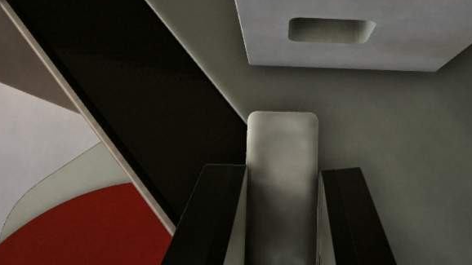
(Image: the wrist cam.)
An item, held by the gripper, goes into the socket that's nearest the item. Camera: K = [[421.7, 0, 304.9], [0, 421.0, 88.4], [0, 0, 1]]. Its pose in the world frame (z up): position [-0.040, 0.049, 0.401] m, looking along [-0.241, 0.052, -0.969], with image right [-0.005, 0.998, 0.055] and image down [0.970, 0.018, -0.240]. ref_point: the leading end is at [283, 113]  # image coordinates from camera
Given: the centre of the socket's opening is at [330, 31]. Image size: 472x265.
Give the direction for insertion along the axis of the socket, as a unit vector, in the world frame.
[-1.00, 0.02, 0.00]
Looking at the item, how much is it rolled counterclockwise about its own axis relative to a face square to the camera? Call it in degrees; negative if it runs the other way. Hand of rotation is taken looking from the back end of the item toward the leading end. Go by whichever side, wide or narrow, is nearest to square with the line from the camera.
0
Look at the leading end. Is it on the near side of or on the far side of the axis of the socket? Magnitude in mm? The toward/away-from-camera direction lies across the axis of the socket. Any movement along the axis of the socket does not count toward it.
near side, 0.4 mm
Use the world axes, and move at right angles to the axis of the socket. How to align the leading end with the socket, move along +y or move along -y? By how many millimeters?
+y, 8.2 mm
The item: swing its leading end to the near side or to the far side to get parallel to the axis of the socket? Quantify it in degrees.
far side, 5°
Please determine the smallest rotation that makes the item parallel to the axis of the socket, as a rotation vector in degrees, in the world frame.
[0, -5, 0]
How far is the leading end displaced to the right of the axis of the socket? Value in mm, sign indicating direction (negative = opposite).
-8.2
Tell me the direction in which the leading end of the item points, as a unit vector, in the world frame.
[-1.00, 0.01, 0.09]
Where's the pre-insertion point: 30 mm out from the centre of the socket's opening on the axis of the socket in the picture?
[328, 197]
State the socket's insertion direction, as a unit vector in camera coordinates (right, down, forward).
[0.02, -0.97, 0.24]
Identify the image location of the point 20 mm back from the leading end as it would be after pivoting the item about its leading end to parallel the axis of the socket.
[279, 232]
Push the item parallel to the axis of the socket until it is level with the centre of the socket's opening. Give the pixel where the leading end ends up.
[286, 29]
